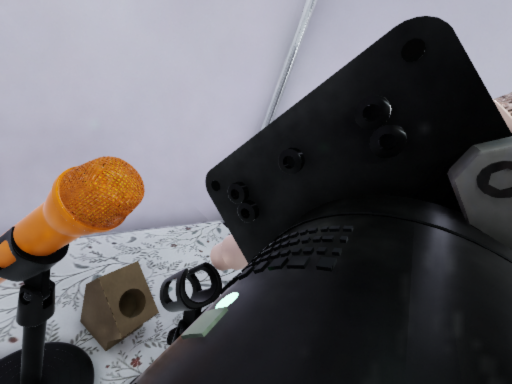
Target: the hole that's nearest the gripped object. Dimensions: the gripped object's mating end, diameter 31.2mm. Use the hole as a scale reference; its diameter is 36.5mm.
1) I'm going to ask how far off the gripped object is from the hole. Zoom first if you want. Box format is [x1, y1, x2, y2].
[20, 134, 270, 384]
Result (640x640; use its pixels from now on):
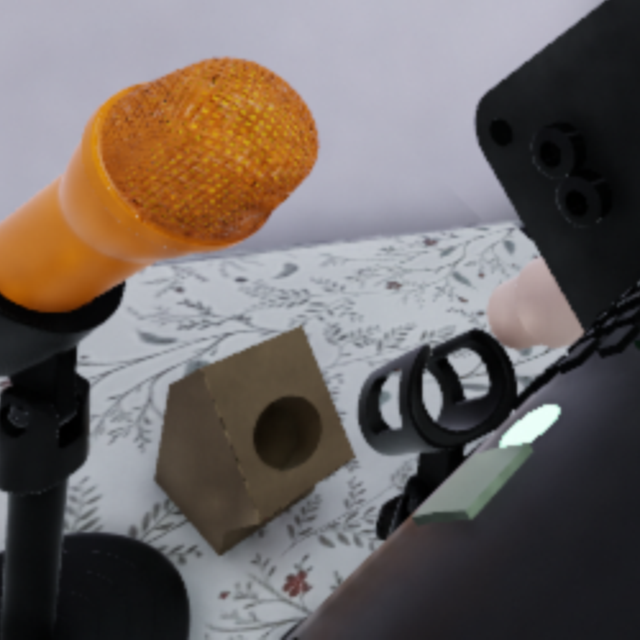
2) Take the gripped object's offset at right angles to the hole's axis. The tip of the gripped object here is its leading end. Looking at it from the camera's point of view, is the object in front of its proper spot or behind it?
front
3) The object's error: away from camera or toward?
Toward the camera.
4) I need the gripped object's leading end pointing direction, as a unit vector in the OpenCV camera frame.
[-0.70, 0.38, 0.61]
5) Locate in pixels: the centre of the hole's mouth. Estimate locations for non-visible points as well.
(289, 431)
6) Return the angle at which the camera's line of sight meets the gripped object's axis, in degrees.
39.1°
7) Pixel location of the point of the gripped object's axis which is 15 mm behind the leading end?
(539, 306)
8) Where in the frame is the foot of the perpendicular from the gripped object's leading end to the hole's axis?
(550, 336)
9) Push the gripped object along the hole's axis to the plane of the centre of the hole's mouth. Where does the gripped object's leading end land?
(254, 419)
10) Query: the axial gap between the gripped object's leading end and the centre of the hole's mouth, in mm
191 mm
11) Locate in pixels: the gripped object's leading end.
(513, 315)
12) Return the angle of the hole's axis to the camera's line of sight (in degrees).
28.2°
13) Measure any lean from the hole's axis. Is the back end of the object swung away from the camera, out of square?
No
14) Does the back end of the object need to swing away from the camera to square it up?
Yes
